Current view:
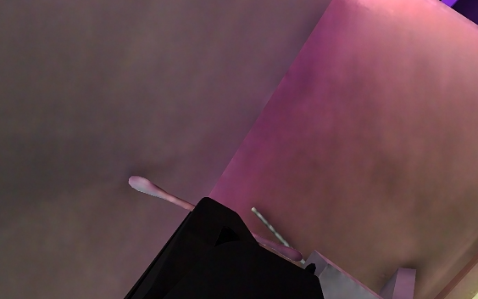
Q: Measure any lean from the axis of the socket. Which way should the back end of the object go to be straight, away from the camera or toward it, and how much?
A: Away from the camera, 11 degrees.
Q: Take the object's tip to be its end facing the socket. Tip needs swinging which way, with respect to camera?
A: Toward the camera.
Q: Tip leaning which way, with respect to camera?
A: Away from the camera.
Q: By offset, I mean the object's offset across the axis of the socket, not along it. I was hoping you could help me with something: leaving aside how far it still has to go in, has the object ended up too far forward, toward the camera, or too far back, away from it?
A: back
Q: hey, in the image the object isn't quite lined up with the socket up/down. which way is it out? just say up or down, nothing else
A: up
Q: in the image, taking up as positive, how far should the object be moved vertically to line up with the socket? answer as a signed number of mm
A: -2.7 mm
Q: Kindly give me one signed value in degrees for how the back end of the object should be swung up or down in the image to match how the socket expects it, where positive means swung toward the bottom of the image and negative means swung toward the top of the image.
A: -8°
